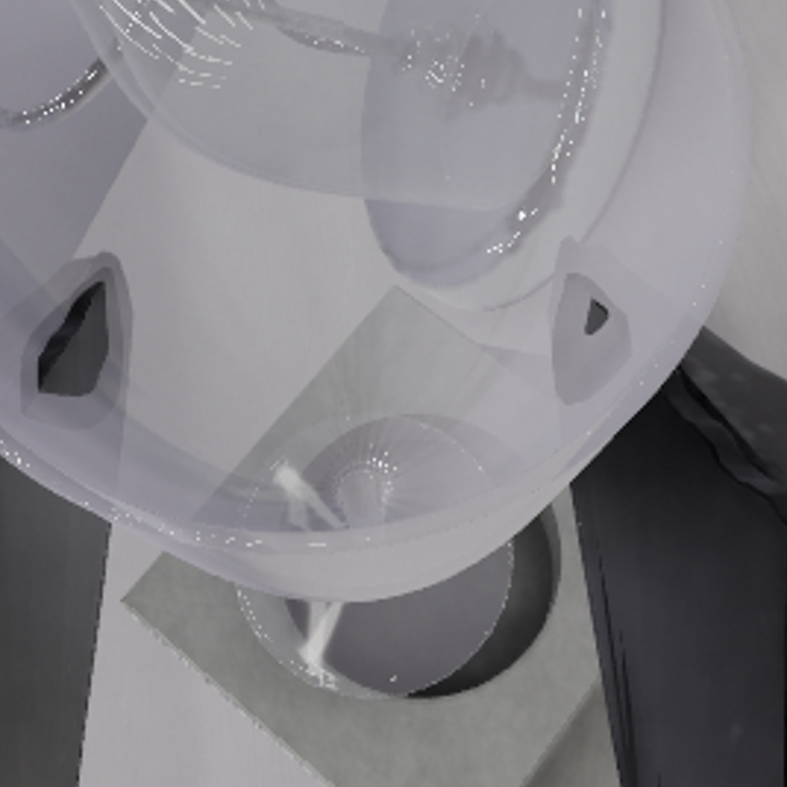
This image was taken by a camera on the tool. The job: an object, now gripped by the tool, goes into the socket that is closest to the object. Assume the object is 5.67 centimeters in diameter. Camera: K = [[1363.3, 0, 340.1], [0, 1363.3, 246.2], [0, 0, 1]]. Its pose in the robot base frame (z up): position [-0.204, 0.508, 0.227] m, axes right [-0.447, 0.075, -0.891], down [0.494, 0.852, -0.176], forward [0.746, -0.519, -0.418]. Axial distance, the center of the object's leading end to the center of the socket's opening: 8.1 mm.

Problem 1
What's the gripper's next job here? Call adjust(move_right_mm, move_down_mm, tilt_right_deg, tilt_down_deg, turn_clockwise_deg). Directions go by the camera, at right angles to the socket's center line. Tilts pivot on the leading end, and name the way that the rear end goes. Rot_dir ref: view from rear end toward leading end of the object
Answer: adjust(9.5, -2.0, 0, -5, 0)
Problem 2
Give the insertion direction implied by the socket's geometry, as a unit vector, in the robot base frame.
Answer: [0.86, -0.10, -0.49]
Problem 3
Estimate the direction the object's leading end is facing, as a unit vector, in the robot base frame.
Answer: [0.85, -0.19, -0.49]
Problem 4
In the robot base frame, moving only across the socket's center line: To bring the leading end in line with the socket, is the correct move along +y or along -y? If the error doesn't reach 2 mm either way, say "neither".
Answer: neither
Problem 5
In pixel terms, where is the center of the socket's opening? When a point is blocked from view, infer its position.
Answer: x=418, y=549
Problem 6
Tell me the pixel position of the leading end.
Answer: x=371, y=550
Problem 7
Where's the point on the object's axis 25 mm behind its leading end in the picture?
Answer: x=368, y=532
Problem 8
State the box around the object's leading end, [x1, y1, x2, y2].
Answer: [232, 413, 512, 698]
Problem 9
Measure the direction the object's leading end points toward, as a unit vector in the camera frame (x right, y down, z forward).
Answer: [0.04, 0.35, 0.94]
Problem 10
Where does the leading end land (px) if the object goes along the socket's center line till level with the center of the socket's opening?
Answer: x=372, y=559
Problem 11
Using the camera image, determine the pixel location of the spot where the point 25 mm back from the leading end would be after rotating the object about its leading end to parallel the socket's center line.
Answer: x=368, y=520
